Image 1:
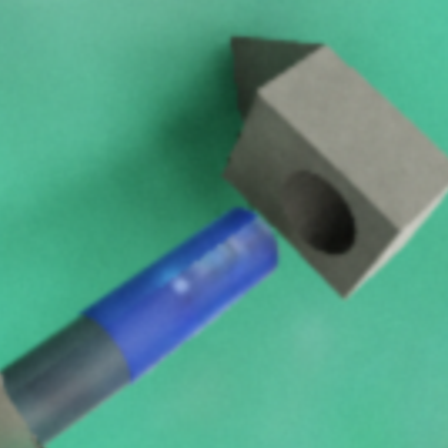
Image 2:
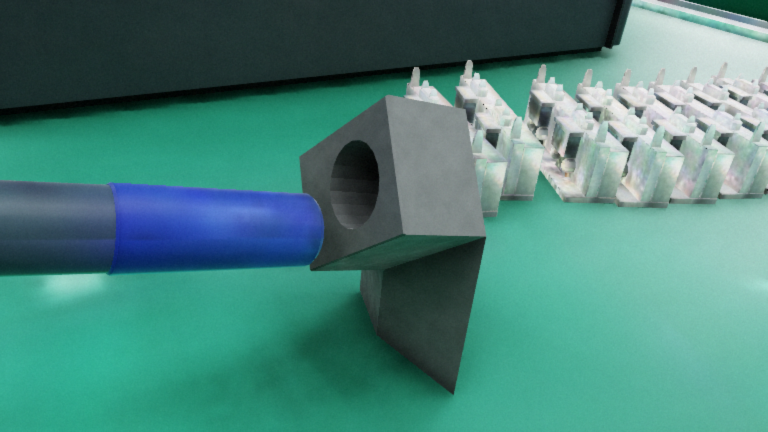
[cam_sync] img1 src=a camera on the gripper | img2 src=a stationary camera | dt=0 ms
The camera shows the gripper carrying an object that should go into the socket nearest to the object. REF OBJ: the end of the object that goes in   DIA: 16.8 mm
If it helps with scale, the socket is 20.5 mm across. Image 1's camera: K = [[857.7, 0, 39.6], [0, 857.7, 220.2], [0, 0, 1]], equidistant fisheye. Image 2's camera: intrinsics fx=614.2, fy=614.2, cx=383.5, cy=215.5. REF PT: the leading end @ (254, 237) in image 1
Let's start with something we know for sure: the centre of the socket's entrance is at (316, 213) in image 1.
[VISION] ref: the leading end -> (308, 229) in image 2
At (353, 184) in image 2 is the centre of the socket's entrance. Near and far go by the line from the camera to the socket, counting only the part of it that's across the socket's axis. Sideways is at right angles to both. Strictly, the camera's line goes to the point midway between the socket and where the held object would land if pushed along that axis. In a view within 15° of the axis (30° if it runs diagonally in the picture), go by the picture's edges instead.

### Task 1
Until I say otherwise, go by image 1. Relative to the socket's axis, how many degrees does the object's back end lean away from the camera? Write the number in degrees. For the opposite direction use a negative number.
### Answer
1
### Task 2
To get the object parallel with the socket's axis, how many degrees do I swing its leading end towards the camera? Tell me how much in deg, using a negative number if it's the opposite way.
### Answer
-1
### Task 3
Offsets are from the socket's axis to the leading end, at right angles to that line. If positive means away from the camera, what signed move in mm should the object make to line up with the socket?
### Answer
-10 mm
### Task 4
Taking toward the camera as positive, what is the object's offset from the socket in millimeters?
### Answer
-10 mm
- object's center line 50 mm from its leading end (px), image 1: (73, 371)
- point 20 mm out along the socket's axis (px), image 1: (253, 264)
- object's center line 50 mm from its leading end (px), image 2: (61, 228)
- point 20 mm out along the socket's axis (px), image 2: (274, 178)
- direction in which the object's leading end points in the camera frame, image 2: [0.82, 0.02, 0.58]
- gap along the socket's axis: 9 mm
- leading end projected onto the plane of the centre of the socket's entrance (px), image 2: (343, 230)
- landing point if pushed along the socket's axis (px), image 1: (282, 215)
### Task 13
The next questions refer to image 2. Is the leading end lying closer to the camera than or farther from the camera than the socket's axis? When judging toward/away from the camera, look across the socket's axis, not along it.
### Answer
farther
